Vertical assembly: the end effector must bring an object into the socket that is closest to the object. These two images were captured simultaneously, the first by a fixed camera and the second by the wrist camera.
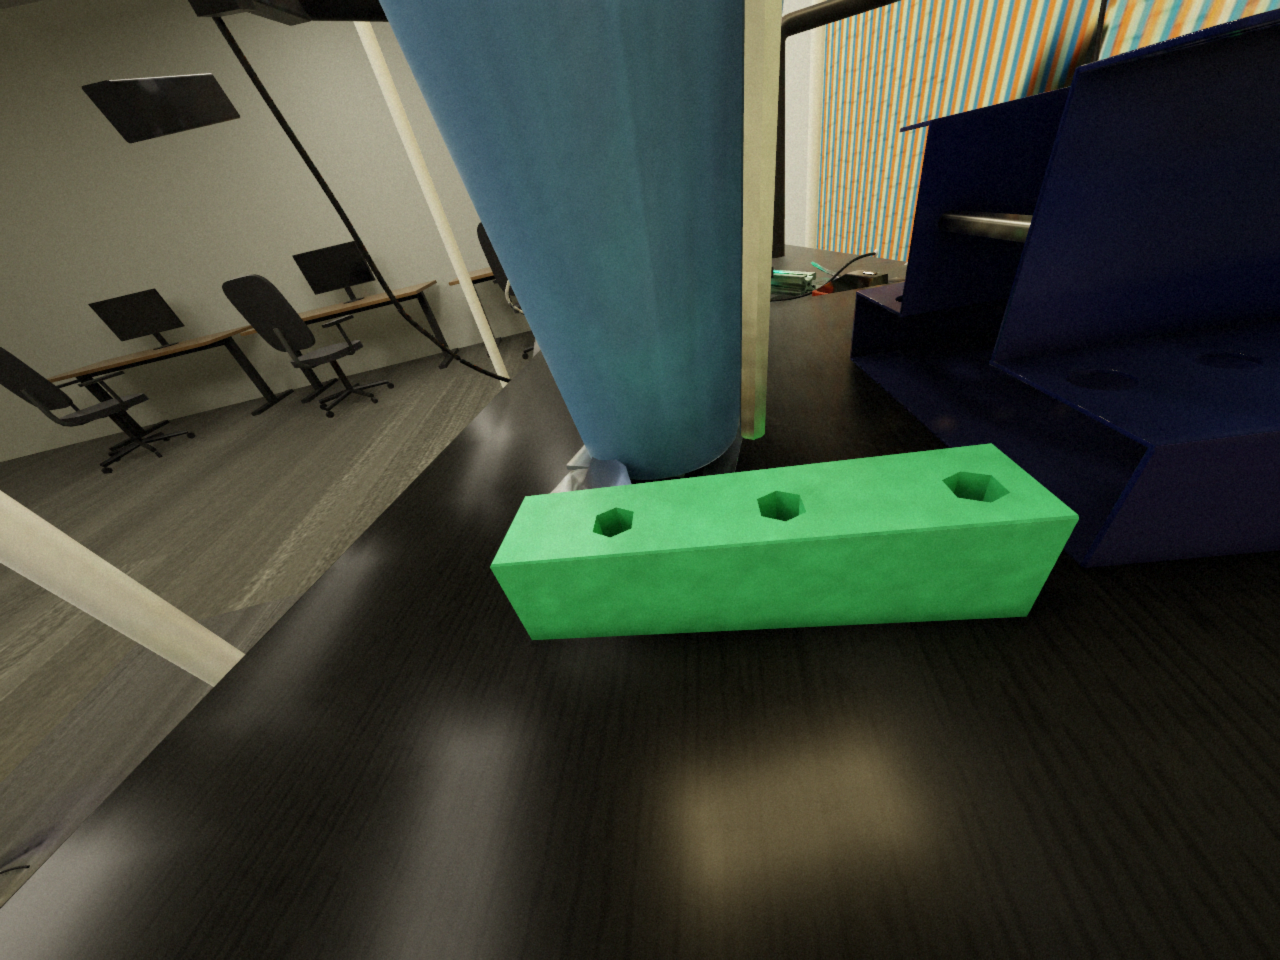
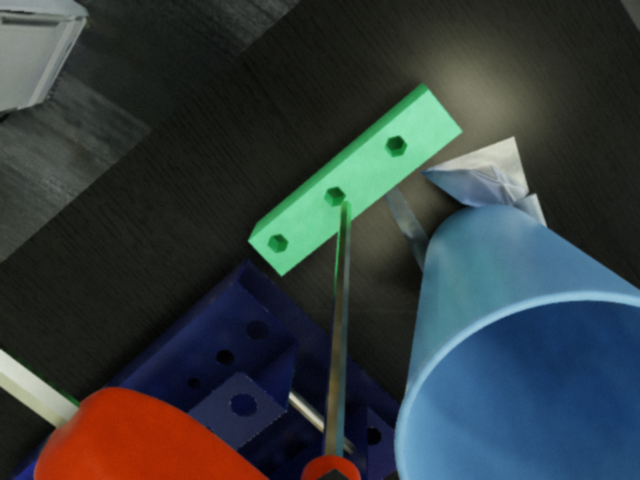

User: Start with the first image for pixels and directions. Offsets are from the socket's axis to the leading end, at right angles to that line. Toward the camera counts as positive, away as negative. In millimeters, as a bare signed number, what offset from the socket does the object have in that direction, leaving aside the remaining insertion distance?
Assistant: -1.8
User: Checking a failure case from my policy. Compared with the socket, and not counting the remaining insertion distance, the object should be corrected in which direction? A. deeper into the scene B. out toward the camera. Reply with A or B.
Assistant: B
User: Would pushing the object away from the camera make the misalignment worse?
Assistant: Yes
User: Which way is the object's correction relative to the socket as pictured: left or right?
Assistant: Right
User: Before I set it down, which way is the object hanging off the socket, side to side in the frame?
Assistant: Left
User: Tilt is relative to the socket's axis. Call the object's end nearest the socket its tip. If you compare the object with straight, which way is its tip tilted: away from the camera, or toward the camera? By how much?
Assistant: Toward the camera, 3 degrees
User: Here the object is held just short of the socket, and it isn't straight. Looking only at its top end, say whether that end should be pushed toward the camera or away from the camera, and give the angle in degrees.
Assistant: Toward the camera, 3°
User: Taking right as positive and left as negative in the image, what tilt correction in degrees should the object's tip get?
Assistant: 4°
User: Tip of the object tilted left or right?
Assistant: Left
